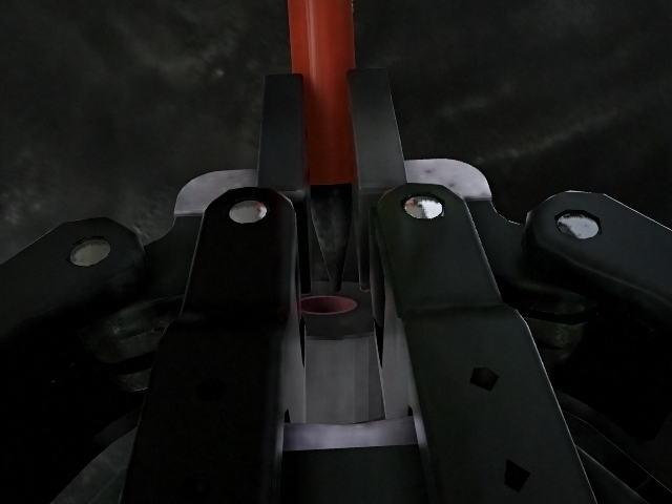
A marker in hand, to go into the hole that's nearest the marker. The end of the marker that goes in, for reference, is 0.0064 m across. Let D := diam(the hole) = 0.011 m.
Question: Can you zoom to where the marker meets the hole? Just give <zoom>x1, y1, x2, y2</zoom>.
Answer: <zoom>200, 130, 400, 330</zoom>
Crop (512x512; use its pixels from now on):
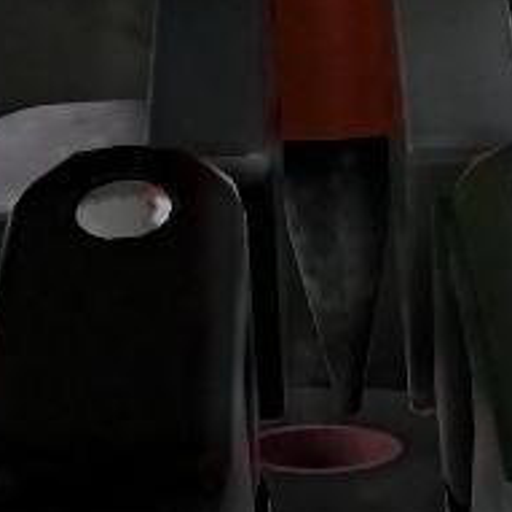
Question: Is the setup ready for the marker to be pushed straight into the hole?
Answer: No. Tilt the marker's tail end 3° right, pivoting on its leading end. Shift the marker 2.6 mm left and 2.3 mm towards the camera. Then guide it straight in.
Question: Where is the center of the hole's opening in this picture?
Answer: [318, 447]
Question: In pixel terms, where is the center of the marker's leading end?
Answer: [350, 414]
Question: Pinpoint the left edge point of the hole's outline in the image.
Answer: [247, 448]
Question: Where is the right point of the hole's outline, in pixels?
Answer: [388, 446]
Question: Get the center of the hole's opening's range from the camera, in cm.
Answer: 12.4 cm
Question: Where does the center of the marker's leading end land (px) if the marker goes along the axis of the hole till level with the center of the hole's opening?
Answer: [351, 439]
